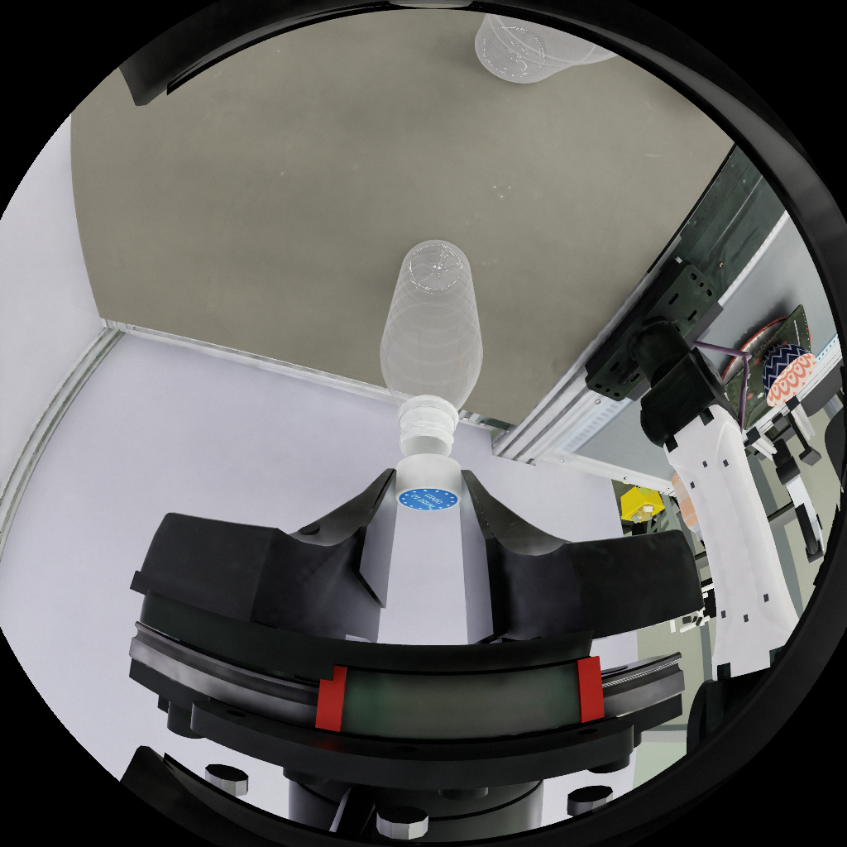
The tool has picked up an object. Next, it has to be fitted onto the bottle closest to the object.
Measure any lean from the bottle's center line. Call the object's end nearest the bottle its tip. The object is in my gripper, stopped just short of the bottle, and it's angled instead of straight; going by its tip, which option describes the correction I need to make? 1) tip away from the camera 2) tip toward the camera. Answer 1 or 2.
1

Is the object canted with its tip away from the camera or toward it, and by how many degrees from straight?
Tip toward the camera, 3°

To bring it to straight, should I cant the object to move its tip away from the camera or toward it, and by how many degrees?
Tip away from the camera, 3°

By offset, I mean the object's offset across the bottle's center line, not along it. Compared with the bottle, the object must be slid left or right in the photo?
Left

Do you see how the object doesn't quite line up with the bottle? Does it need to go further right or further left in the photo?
It needs to go further left.

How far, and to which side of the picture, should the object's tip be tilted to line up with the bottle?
2° to the right

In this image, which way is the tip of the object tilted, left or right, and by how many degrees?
Left, 2 degrees

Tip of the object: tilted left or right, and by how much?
Left by 2°
